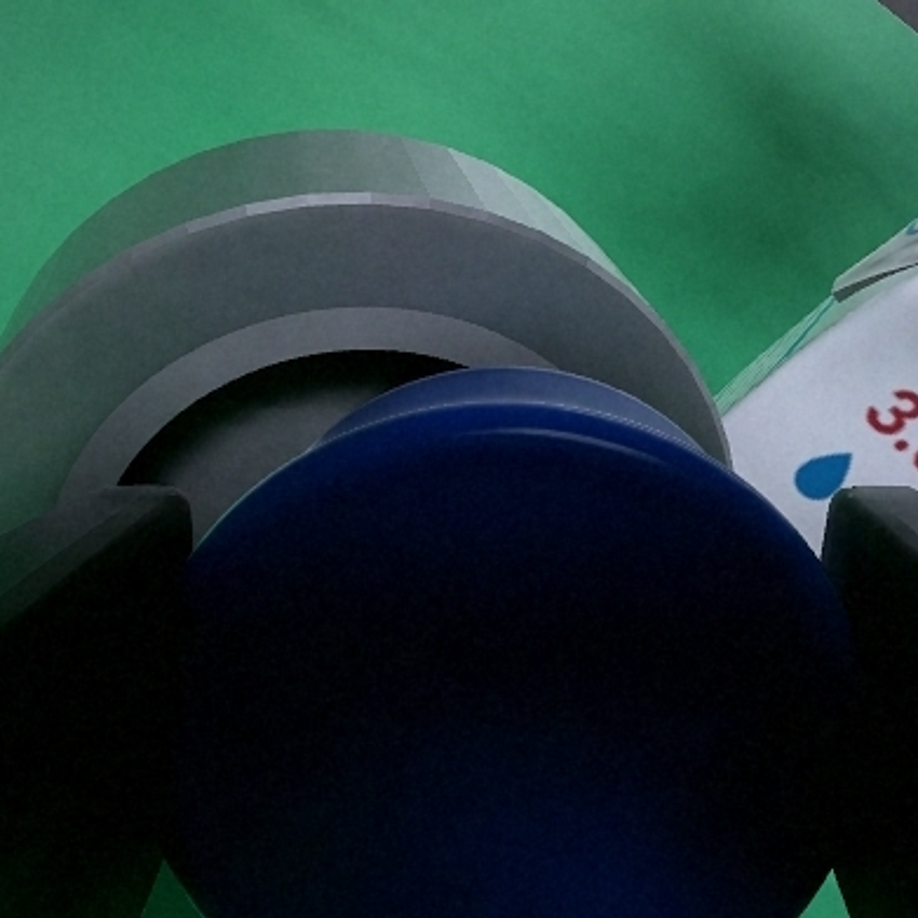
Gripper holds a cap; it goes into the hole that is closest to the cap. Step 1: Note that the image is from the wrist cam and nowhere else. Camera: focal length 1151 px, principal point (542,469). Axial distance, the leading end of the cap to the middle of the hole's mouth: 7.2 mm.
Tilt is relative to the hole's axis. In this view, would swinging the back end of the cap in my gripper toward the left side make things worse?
Yes
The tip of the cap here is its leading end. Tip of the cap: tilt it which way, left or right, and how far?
9° to the left
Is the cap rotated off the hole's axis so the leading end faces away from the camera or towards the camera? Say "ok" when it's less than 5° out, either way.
Away
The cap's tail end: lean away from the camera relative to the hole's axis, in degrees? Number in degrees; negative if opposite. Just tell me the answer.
-11
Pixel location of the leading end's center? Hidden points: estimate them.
(506,612)
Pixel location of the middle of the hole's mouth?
(363,589)
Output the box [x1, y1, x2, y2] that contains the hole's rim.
[89, 350, 612, 786]
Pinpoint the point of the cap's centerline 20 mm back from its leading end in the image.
(505,744)
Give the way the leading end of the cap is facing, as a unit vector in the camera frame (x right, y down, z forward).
[-0.03, -0.32, 0.95]
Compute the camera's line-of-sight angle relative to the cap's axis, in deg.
26°
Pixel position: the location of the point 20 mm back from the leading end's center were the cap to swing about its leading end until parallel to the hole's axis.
(561,778)
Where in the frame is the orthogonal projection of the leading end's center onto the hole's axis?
(370,637)
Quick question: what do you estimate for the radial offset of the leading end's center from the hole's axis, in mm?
11.4 mm
